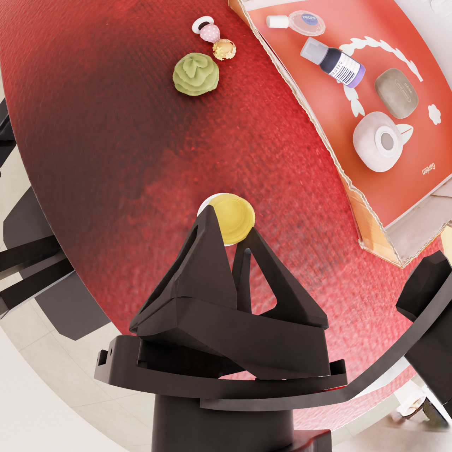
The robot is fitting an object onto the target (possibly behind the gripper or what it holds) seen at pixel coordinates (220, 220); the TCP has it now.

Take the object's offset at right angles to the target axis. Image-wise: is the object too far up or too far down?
Too far up

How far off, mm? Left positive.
-3.1 mm

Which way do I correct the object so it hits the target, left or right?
left

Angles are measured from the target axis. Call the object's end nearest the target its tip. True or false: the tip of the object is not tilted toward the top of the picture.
False

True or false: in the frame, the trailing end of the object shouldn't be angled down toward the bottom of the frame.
True

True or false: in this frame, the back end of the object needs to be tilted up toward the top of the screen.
True

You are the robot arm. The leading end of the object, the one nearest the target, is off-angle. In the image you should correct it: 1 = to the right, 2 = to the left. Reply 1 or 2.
1

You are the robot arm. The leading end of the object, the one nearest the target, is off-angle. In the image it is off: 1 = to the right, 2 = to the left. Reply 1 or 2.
2
